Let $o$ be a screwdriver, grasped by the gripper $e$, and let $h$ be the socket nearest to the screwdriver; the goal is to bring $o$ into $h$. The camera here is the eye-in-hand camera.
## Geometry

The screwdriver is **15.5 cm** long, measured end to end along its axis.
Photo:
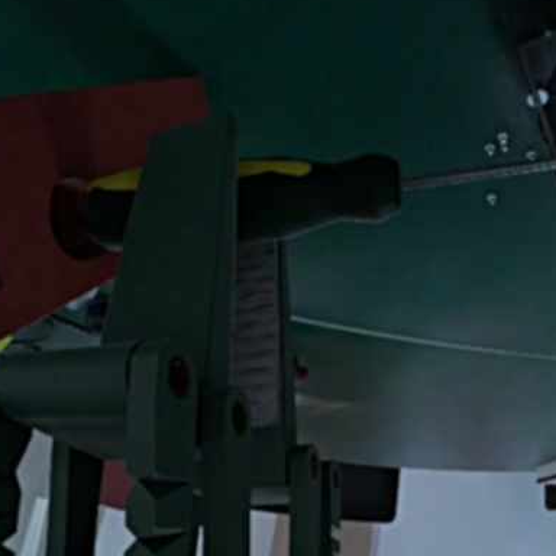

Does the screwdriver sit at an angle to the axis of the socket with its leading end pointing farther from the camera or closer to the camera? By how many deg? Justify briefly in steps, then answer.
Leading end at (87, 213)
50 mm back along its center line: (236, 202)
If it were straight, that would be at (228, 187)
The difference has a component of 6.3 px farther from the camera
At about 1.83 px/mm, that's 6.3 / 1.83 = 3.4 mm
Its back end leans asin(3.4 / 50) = 4° that way, so its leading end points closer to the camera
=> Closer, 4°

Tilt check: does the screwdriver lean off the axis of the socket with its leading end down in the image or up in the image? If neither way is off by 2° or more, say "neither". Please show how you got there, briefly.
Leading end at (87, 213)
50 mm back along its center line: (236, 202)
If it were straight, that would be at (228, 187)
The difference has a component of 16.1 px down in the image
At about 3.86 px/mm, that's 16.1 / 3.86 = 4.2 mm
Its back end leans asin(4.2 / 50) = 5° that way, so its leading end points up in the image
=> Up

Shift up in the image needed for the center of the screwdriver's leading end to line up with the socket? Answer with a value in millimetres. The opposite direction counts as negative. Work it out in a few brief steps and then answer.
Leading end at (87, 213), socket at (80, 219)
Gap along the axis ≈ 1.1 mm
Pushed straight in, it lands at (84, 213)
Its miss has a component of 5.4 px up in the image
Scale that way ≈ 3.26 px/mm
Offset = 5.4 / 3.26 = 1.7 mm
=> -1.7

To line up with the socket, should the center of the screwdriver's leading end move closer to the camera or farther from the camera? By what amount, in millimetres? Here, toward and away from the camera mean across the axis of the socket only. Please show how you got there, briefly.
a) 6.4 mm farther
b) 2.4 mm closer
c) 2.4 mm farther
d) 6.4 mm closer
Leading end at (87, 213), socket at (80, 219)
Gap along the axis ≈ 1.1 mm
Pushed straight in, it lands at (84, 213)
Its miss has a component of 5.3 px farther from the camera
Scale that way ≈ 2.25 px/mm
Offset = 5.3 / 2.25 = 2.4 mm
=> b
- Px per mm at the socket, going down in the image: 3.3
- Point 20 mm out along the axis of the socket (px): (130, 211)
